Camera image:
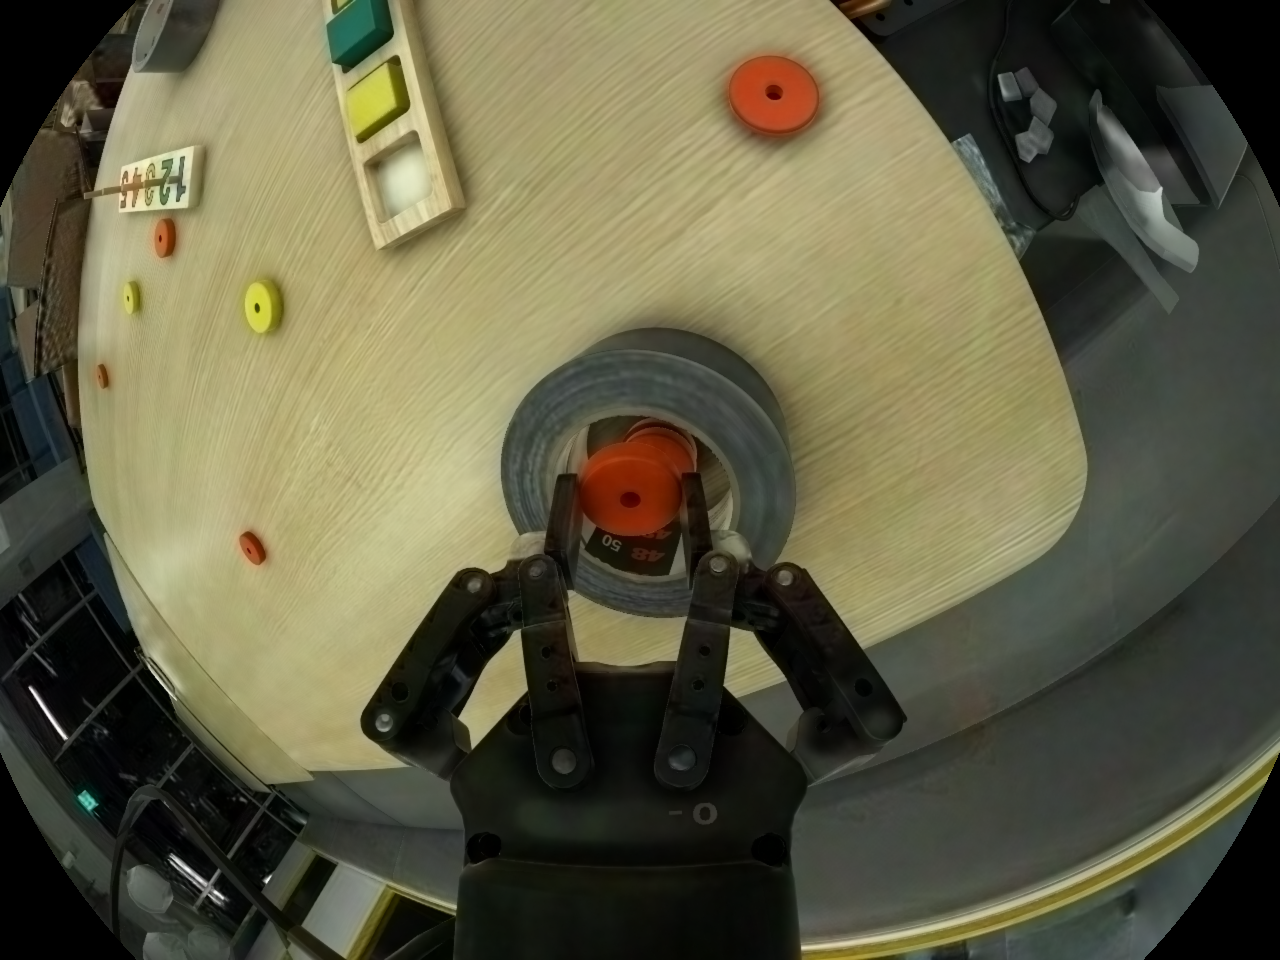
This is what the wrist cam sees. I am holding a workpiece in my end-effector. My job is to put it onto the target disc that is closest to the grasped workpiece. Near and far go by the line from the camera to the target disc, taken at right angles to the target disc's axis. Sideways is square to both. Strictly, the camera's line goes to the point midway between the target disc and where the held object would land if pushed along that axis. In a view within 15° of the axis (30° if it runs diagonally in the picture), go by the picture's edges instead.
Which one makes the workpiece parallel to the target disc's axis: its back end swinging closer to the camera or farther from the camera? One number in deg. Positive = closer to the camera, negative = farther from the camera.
+4.0

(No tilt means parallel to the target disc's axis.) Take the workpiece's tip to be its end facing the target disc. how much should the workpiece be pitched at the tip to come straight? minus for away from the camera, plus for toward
-4.0°

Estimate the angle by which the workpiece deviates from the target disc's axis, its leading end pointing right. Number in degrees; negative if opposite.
-16.3

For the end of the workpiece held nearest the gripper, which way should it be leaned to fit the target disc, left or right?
left

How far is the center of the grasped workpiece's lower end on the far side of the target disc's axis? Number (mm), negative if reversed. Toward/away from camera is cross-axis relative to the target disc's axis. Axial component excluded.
-13

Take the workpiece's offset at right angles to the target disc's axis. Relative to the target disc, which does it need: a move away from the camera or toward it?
away

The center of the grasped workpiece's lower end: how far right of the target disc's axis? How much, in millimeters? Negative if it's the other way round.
-7

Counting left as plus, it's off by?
7 mm

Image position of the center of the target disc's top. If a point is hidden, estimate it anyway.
[654, 471]

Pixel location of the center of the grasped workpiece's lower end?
[630, 482]

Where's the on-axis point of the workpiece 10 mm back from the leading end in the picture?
[630, 499]

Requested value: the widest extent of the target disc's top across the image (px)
79

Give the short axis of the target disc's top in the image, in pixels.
69

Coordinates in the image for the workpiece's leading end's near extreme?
[650, 443]

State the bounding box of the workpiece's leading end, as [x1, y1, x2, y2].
[580, 440, 680, 519]

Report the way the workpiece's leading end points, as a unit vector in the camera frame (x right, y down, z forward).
[-0.01, -0.60, 0.80]

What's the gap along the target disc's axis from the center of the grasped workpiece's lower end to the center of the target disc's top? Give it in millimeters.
40 mm

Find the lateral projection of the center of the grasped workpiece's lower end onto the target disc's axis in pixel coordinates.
[633, 516]

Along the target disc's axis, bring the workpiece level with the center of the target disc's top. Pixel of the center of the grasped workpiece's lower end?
[652, 441]
